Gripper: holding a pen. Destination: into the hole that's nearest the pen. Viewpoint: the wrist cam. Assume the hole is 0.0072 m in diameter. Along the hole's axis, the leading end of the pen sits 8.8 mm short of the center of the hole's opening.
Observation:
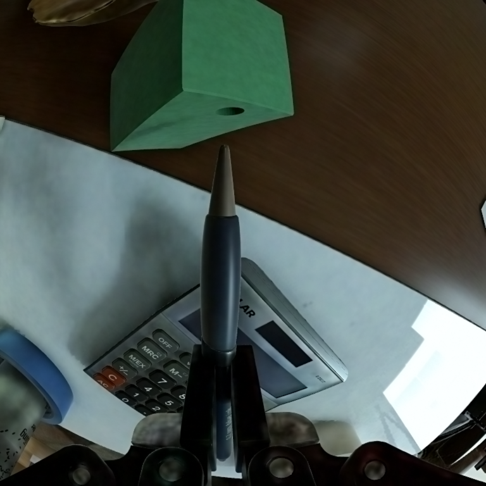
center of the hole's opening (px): [229, 111]
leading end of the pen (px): [224, 144]
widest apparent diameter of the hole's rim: 30 px
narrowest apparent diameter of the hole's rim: 8 px
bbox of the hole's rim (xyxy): [214, 107, 244, 115]
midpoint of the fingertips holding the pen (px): [221, 364]
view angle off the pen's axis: 82°
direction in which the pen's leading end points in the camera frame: [0.06, -0.96, -0.26]
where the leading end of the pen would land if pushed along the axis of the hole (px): [222, 108]

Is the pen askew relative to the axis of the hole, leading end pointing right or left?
right

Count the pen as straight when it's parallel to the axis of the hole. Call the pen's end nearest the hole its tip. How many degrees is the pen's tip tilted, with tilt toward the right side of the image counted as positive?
7°

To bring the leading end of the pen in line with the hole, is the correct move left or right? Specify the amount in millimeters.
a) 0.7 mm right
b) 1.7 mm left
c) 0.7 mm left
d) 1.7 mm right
d

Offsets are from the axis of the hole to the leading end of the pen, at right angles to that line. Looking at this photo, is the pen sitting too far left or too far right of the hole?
It's sitting too far left.
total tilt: 7°
